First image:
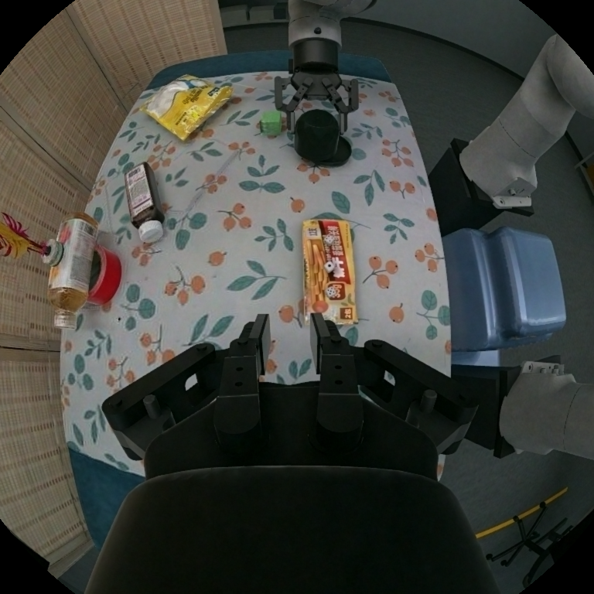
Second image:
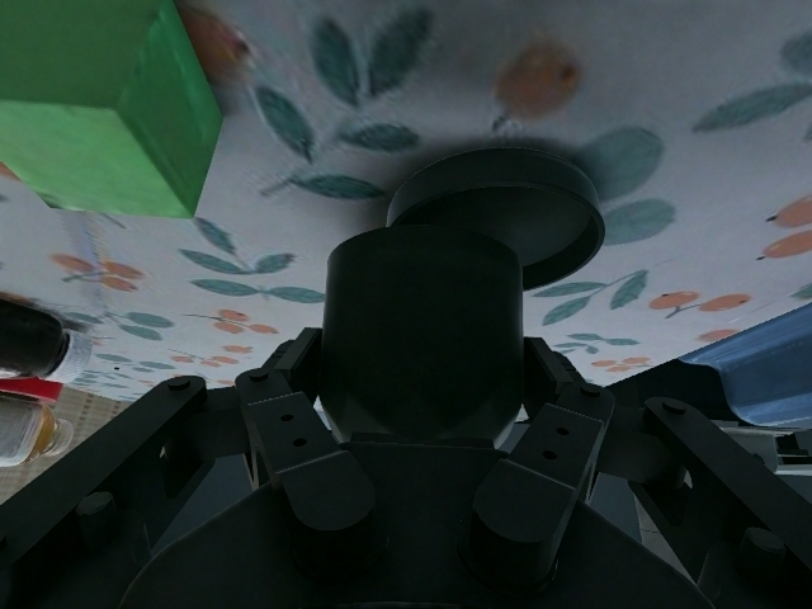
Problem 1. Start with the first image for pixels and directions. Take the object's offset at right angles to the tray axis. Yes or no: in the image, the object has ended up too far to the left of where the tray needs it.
Yes
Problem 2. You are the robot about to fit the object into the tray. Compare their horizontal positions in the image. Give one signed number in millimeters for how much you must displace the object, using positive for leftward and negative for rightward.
-24 mm
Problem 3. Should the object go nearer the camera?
No
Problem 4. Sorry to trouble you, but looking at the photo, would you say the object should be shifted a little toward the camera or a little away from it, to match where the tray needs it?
away
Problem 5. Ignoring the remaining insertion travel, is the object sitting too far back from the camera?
No.
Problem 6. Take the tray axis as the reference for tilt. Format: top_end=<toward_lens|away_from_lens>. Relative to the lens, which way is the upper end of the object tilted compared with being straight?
top_end=toward_lens
